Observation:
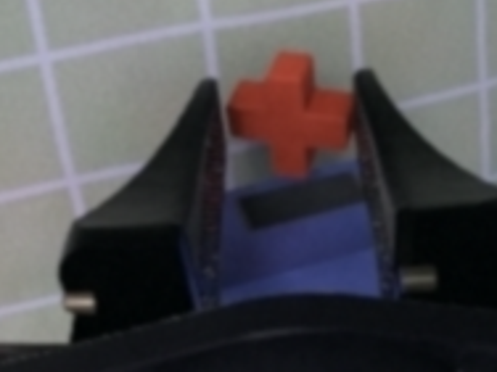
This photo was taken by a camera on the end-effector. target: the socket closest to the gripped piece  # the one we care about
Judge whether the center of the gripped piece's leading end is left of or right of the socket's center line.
left
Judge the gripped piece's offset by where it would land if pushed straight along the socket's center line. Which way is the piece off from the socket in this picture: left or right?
left
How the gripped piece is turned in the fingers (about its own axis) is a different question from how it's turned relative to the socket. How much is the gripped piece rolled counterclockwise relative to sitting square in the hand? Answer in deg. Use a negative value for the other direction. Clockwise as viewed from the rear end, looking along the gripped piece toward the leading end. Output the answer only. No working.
-17
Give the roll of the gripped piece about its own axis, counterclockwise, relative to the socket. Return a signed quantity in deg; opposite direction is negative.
-35
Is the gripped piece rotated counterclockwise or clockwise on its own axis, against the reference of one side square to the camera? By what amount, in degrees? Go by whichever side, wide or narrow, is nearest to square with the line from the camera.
18° clockwise
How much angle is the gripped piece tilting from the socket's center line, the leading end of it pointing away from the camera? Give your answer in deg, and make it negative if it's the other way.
1
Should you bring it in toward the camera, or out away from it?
In toward the camera
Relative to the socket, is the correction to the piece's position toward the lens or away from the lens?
Toward the lens
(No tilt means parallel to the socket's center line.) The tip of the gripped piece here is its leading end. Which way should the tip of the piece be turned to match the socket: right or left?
Left
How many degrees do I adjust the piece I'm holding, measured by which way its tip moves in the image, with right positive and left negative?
-4°
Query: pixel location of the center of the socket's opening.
[302, 199]
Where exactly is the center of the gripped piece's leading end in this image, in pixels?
[296, 163]
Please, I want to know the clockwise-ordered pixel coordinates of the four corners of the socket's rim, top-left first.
[237, 197], [349, 170], [368, 200], [252, 230]
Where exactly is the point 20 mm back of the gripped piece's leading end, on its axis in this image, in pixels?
[291, 105]
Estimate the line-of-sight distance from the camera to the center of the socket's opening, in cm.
21.3 cm
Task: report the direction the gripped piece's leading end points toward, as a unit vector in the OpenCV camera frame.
[0.00, 0.82, 0.58]
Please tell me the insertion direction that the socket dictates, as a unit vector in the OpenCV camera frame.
[-0.07, 0.83, 0.56]
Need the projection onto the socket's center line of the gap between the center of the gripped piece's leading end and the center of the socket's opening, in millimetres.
7.4
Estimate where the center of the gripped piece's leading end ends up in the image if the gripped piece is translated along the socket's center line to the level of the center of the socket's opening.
[295, 182]
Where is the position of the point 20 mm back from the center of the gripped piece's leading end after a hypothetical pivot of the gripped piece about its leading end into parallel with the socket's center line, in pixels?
[296, 104]
